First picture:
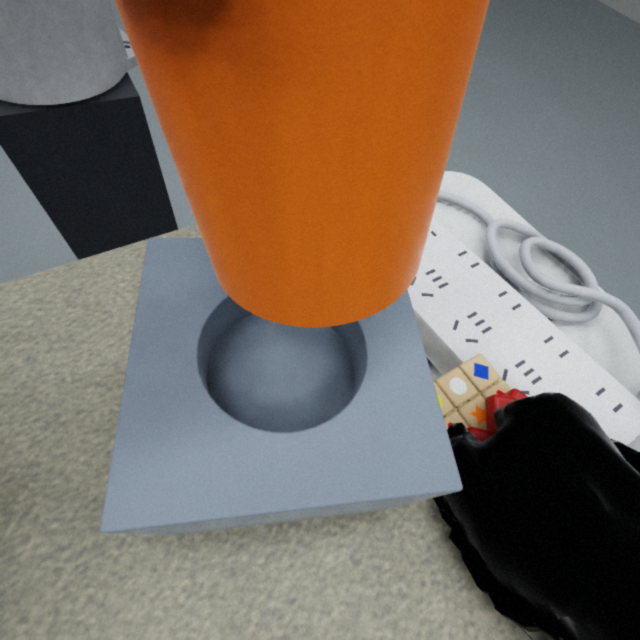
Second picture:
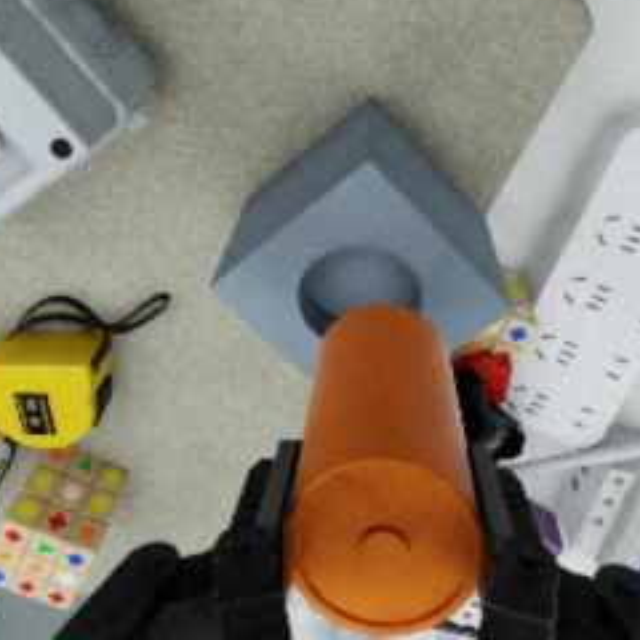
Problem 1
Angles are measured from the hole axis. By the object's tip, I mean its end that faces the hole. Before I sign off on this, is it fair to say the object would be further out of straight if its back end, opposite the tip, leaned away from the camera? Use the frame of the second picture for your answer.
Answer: No
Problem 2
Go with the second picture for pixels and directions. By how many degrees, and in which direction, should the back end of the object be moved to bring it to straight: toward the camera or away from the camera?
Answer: 10°, away from the camera
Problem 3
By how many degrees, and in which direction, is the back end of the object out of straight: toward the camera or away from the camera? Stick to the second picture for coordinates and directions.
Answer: 10°, toward the camera
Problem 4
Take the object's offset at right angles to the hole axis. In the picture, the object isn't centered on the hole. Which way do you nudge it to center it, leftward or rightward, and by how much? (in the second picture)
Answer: Leftward, 9.8 mm
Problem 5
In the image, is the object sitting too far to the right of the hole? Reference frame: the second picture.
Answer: Yes
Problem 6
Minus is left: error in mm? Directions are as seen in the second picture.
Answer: 9.8 mm
